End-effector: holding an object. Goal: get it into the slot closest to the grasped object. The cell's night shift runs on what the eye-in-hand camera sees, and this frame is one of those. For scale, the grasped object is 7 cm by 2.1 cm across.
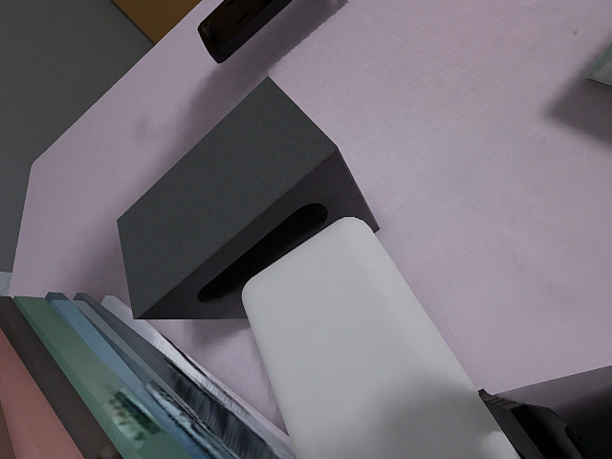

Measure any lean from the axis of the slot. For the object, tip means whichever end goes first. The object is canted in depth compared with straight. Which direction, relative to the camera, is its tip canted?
Toward the camera
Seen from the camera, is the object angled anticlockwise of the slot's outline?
Yes
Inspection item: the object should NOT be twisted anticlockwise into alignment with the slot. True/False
True
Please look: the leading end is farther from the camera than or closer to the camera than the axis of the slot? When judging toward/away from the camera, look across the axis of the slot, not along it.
Farther
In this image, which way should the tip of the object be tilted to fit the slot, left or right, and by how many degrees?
Left, 5 degrees
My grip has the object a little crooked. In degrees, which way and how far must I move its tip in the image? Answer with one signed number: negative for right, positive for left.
5°
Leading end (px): (295, 250)
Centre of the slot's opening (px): (263, 257)
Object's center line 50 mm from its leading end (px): (347, 357)
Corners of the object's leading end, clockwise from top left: (243, 280), (343, 213), (350, 219), (256, 281)
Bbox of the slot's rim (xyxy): [197, 203, 327, 303]
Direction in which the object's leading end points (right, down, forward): [-0.43, -0.81, 0.41]
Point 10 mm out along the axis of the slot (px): (272, 275)
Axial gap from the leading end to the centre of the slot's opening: 3.2 mm
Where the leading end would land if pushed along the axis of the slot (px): (292, 245)
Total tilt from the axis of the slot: 8°
